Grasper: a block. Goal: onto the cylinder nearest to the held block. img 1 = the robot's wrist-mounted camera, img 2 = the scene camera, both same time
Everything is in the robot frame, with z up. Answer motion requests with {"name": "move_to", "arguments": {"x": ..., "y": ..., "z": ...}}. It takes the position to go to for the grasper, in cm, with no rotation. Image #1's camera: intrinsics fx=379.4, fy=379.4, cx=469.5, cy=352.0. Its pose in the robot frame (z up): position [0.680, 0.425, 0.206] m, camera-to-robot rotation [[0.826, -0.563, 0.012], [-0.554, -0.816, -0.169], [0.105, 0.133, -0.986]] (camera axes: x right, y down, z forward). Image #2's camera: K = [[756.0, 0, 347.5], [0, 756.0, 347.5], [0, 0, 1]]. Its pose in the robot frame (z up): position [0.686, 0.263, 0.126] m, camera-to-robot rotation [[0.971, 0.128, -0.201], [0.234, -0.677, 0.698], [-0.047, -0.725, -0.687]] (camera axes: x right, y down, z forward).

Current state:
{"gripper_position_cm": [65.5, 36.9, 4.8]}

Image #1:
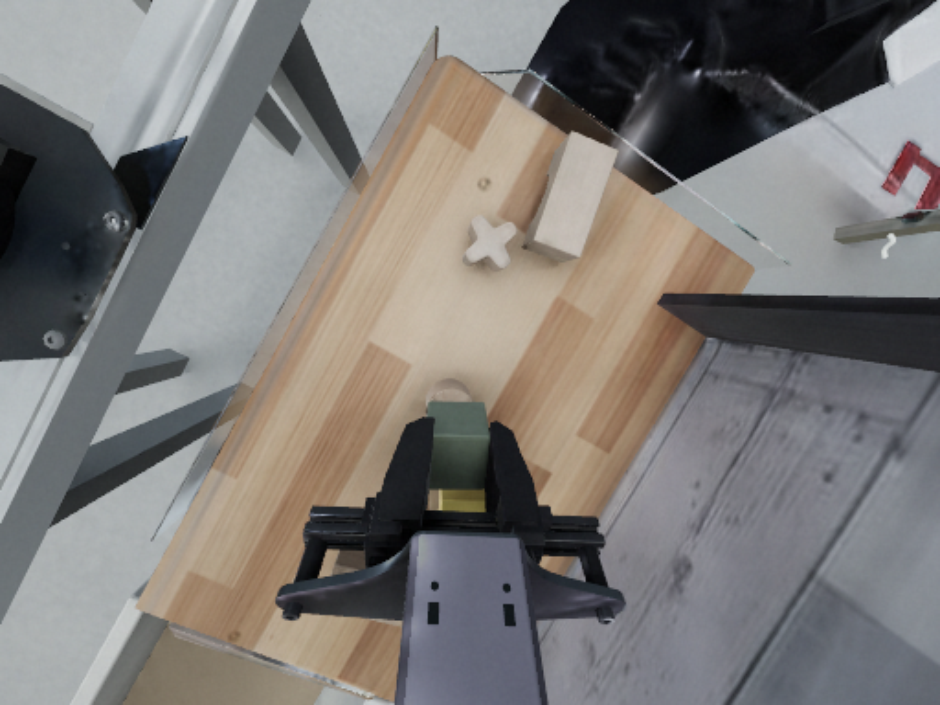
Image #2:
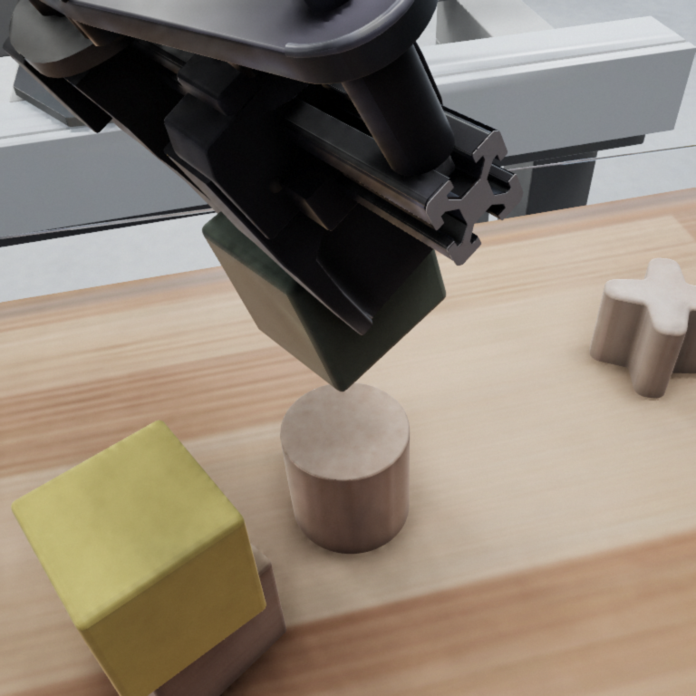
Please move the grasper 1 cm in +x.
{"name": "move_to", "arguments": {"x": 66.5, "y": 36.9, "z": 4.8}}
